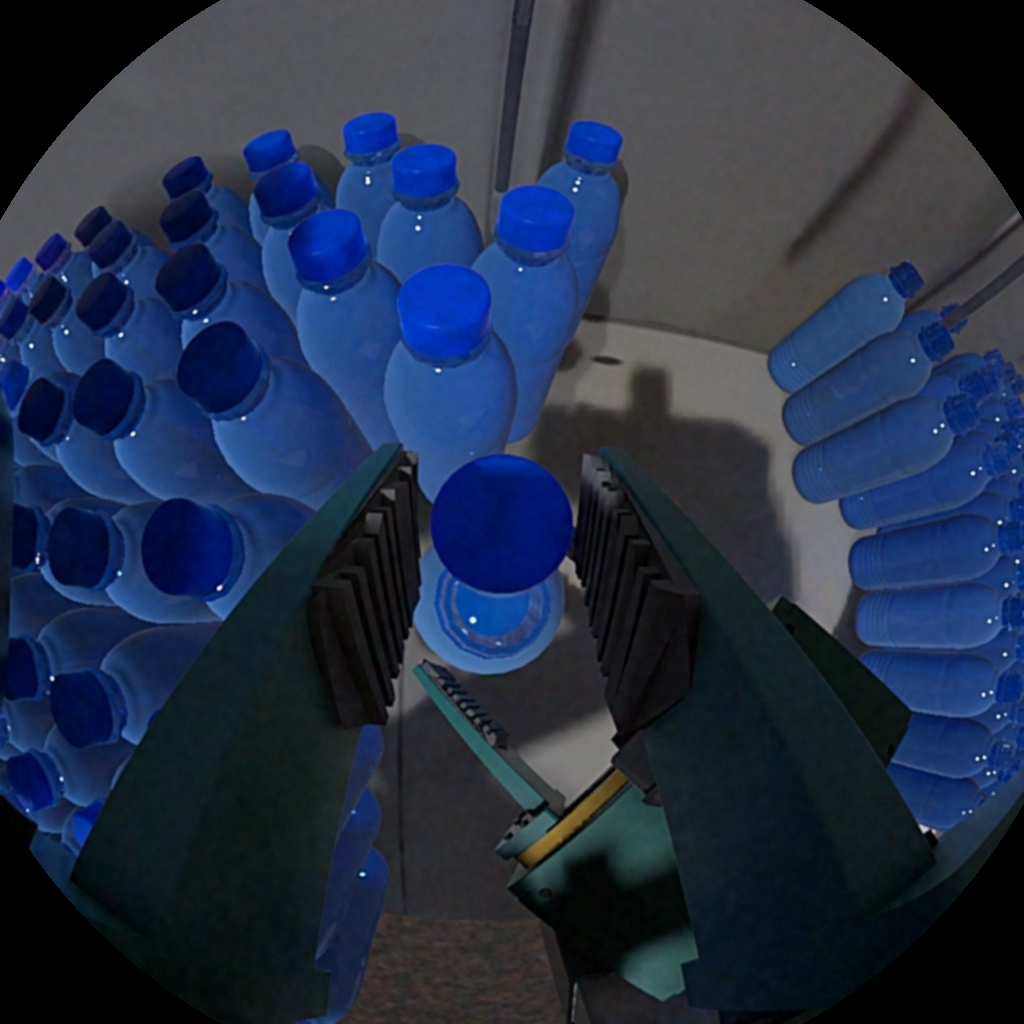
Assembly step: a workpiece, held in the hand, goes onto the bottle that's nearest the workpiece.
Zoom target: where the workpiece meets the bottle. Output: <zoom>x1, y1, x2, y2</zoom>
<zoom>280, 310, 720, 750</zoom>
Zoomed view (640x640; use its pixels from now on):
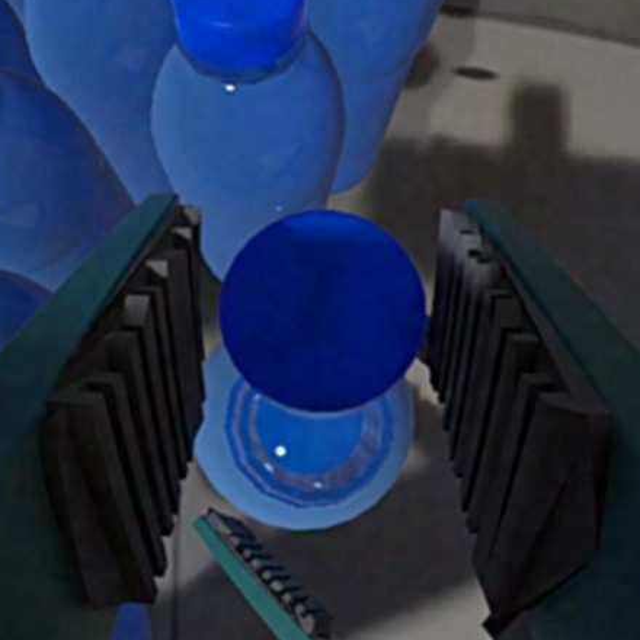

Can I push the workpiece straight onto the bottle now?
Not yet. Tilt the workpiece's back end 4° to the right and 3° toward the bottom of the picture, pivoting on its leading end. Move the workpiece 15 mm toward the bottom of the picture. Then push it straight on.
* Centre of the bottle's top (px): (316, 424)
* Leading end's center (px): (322, 324)
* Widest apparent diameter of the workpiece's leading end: 189 px
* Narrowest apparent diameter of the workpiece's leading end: 184 px
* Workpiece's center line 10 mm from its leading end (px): (322, 310)
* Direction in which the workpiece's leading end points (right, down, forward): [-0.03, 0.23, 0.97]
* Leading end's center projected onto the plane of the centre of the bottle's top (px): (321, 326)
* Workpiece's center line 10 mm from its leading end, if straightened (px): (327, 314)
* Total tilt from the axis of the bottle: 5°
